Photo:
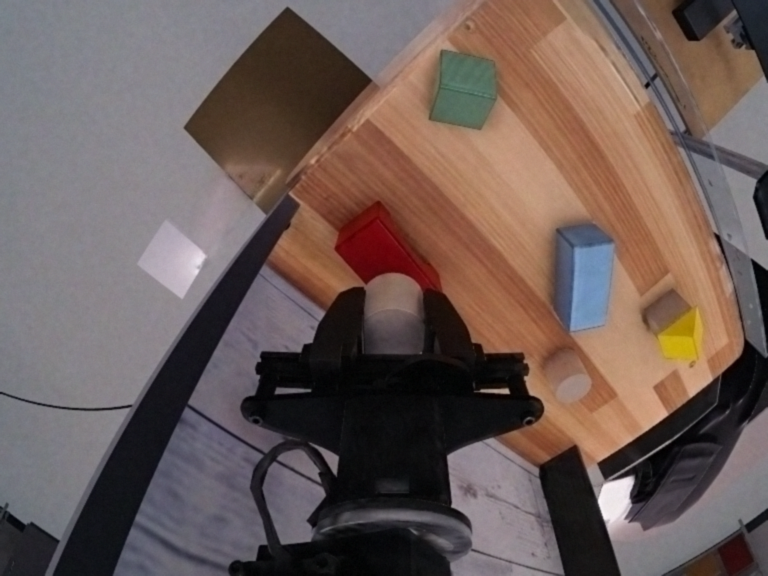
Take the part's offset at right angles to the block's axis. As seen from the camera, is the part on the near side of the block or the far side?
near
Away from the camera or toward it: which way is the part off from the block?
toward
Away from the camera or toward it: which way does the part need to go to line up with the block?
away
